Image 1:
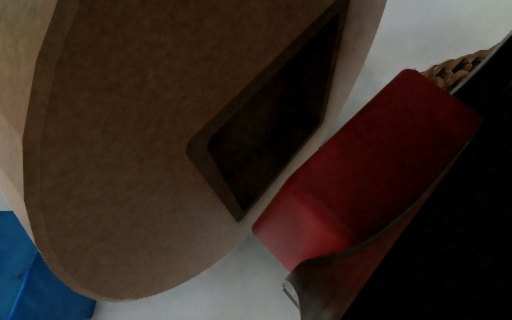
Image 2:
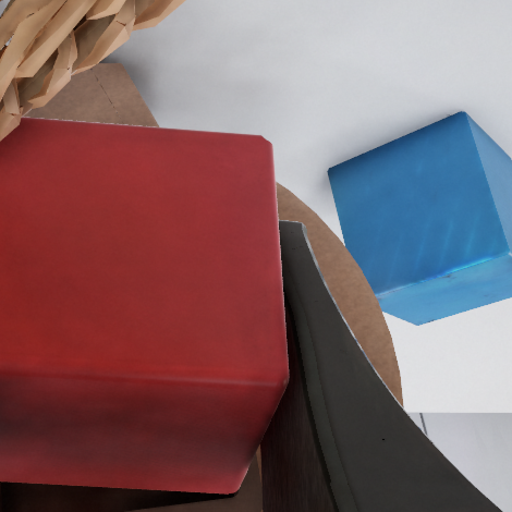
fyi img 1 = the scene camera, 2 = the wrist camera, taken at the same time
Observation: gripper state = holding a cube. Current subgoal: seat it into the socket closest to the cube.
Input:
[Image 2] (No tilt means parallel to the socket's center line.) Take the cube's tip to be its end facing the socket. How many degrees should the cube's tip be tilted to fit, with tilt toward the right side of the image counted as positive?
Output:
4°
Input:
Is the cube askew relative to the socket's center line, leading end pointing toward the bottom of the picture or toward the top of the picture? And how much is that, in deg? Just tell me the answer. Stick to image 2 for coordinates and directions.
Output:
13 degrees down
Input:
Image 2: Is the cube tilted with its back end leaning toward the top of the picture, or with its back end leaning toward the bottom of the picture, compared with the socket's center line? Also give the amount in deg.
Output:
13 degrees up
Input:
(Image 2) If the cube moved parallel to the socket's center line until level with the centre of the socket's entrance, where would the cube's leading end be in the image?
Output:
(118, 389)
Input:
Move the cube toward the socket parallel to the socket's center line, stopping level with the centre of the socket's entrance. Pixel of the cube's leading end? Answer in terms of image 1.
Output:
(278, 135)
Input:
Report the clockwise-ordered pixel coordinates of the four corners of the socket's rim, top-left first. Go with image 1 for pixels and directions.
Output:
(204, 143), (341, 8), (319, 124), (243, 212)
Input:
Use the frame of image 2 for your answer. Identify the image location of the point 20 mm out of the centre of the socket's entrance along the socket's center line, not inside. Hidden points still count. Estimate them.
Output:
(101, 365)
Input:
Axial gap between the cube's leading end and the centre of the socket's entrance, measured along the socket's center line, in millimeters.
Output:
14.8 mm
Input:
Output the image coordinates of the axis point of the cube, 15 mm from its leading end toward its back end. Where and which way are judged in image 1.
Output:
(354, 194)
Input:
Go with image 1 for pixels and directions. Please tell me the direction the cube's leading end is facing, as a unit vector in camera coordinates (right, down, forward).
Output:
[-0.69, -0.69, 0.21]
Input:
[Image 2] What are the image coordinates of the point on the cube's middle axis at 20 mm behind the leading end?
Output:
(120, 323)
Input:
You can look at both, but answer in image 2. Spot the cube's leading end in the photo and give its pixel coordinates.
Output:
(116, 373)
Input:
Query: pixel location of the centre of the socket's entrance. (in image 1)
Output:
(283, 130)
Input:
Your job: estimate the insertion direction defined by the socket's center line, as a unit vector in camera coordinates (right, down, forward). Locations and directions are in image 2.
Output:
[-0.01, 0.38, 0.92]
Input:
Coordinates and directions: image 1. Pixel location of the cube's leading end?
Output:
(316, 158)
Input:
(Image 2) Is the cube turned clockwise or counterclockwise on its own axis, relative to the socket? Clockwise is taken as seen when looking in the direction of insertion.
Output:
Clockwise
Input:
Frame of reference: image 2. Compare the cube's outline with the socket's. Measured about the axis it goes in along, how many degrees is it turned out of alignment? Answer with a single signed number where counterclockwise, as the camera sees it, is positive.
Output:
-9 degrees
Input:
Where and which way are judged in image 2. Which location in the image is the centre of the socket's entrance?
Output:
(105, 389)
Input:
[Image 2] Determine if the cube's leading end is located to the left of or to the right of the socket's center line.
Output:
Right
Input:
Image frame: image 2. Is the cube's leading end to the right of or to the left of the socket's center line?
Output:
Right
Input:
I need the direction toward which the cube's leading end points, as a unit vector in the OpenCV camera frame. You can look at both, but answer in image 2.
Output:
[-0.08, 0.57, 0.81]
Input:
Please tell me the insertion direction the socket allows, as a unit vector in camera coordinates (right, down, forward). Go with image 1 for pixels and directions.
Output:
[-0.76, -0.53, 0.37]
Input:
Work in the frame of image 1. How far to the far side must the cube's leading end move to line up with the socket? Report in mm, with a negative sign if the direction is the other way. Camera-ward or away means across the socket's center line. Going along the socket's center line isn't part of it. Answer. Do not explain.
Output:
1.7
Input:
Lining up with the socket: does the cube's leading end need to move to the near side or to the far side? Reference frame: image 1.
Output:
Far side
